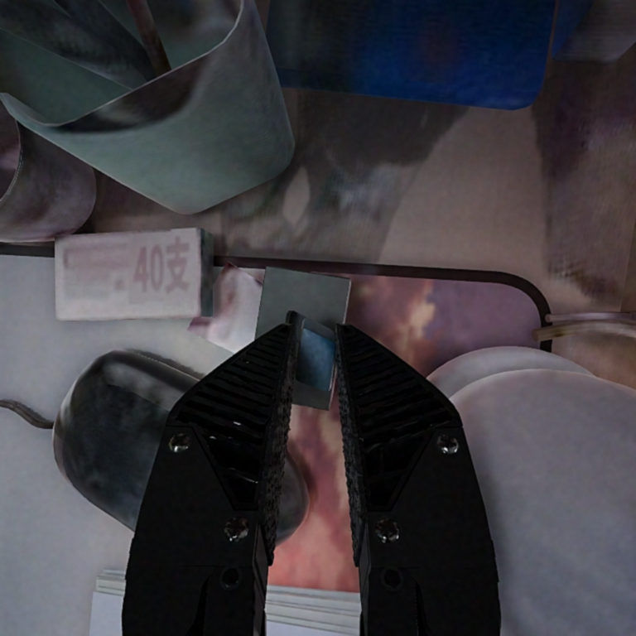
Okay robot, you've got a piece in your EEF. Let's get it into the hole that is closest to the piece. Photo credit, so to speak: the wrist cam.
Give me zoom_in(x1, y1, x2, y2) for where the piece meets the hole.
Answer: zoom_in(240, 260, 400, 420)
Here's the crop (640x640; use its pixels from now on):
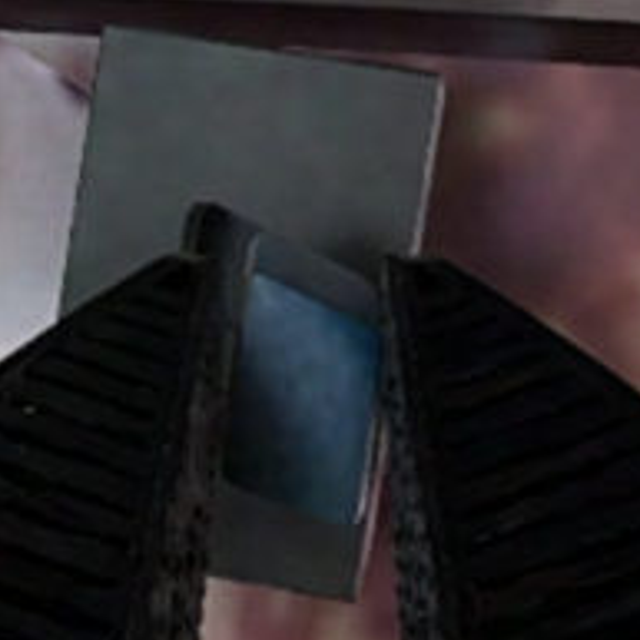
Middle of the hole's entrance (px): [250, 337]
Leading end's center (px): [306, 346]
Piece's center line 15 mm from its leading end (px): [304, 402]
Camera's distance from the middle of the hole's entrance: 16.1 cm
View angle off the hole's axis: 8°
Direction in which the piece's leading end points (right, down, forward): [0.01, -0.23, 0.97]
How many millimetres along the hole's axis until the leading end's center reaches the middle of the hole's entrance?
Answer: Unclear from nearly end-on: roughly 5 to 22 mm. A side view would help.
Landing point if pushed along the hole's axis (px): [321, 335]
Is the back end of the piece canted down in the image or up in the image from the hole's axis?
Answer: Down
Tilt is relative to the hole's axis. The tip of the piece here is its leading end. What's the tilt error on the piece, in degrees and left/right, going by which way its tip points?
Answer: 5° left
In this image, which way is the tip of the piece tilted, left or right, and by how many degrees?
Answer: Left, 5 degrees
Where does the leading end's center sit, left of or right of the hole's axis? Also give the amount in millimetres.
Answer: Right, 7.1 mm
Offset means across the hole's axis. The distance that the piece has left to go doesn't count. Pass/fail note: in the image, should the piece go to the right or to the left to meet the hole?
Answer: To the left
